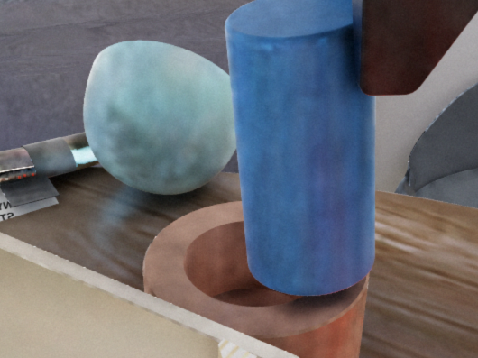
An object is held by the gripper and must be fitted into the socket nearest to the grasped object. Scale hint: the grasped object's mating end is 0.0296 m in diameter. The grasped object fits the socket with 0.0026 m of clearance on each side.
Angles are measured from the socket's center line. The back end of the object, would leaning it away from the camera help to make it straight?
No
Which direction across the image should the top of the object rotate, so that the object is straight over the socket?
Right
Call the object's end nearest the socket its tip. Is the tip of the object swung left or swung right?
It's swung right.
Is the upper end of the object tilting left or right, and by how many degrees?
Left, 6 degrees
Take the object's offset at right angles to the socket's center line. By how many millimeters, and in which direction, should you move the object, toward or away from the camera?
3.8 mm away from the camera
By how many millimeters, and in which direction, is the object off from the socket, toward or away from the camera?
3.8 mm toward the camera
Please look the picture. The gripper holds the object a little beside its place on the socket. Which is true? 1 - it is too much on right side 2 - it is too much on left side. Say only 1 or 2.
1
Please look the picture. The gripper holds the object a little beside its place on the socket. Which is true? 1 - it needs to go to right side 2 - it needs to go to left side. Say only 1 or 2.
2
